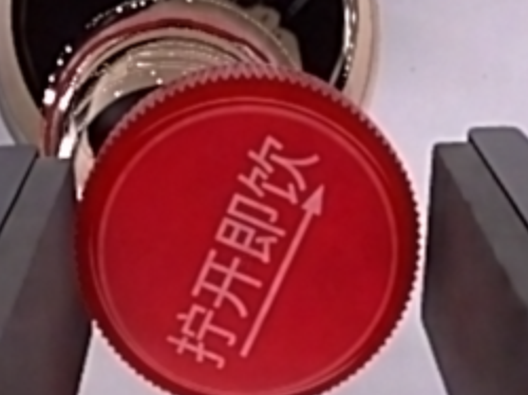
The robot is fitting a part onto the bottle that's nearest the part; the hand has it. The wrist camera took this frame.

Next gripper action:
Tilt the part's back end 10 deg farther from the camera, pivoting on its leading end. Shift the part 7.3 mm left and 0.8 mm farther from the camera. Then guide it straight on.
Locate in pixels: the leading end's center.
(245,224)
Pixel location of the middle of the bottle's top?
(171,187)
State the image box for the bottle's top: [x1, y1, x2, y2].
[53, 69, 291, 293]
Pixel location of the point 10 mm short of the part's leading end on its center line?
(246,250)
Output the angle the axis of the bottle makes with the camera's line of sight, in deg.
21 deg
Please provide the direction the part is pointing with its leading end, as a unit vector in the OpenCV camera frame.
[0.01, -0.34, 0.94]
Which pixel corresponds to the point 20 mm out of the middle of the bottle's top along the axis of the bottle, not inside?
(164,269)
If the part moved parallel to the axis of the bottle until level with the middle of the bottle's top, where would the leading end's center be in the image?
(241,180)
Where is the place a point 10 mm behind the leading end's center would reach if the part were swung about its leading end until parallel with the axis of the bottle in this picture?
(249,270)
